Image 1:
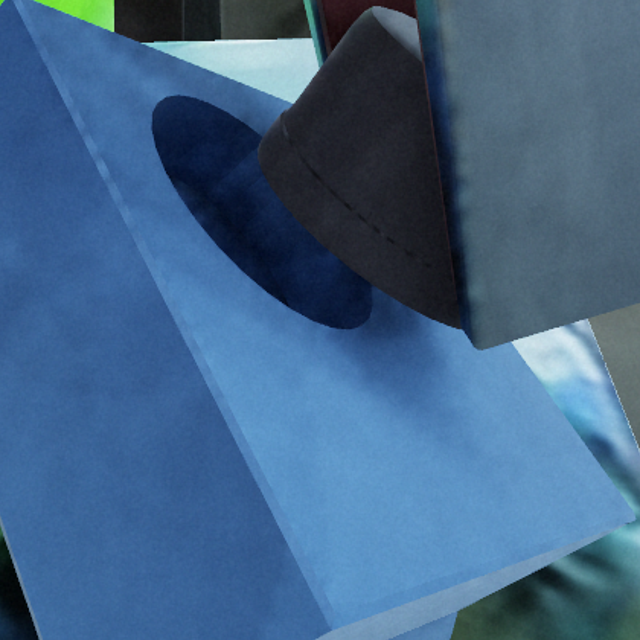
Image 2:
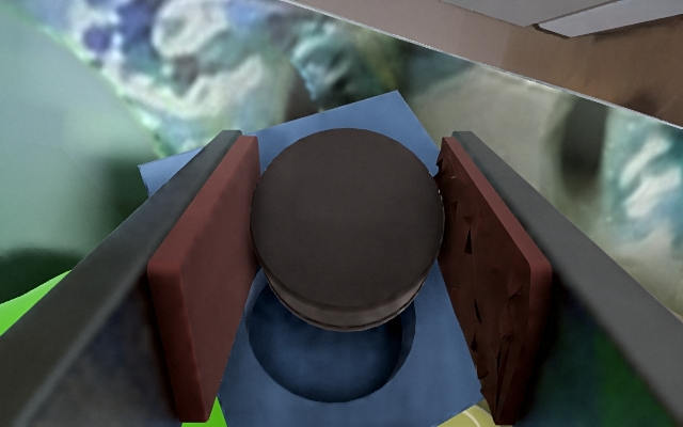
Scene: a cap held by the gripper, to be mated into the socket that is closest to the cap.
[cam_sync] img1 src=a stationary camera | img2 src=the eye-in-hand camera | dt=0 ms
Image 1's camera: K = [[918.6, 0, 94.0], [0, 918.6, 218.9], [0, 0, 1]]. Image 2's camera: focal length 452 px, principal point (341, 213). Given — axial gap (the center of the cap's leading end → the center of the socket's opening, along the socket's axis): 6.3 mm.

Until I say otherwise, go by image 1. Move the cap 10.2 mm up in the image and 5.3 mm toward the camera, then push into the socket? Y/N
No. Tilt the cap's tail end 10 degrees down in the image, pivoting on its leading end. Then make that move, and push it straight in.
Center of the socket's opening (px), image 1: (265, 205)
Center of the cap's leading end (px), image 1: (377, 227)
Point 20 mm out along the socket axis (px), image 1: (400, 84)
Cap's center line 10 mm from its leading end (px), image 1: (434, 160)
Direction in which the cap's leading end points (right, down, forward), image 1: [-0.49, 0.75, 0.45]
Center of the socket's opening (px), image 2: (332, 311)
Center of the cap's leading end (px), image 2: (345, 247)
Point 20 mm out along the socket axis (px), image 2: (344, 273)
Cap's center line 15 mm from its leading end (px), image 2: (346, 220)
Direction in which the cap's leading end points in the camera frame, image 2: [0.00, 0.38, 0.93]
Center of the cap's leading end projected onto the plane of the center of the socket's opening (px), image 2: (342, 259)
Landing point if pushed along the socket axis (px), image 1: (337, 260)
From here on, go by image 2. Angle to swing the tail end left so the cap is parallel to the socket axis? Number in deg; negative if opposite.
-4
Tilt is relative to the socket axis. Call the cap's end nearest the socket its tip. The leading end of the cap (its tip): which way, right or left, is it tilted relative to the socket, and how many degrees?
Right, 4°
